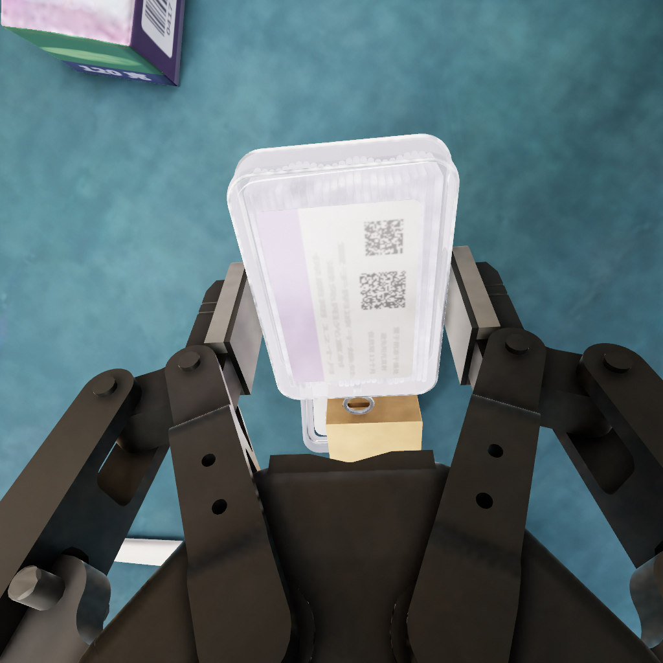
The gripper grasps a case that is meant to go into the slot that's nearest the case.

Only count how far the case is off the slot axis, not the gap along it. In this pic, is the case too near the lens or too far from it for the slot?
Too near
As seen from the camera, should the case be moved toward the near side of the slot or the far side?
far
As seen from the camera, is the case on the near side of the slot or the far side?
near
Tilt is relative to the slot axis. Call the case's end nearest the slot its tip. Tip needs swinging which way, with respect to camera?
Toward the camera.
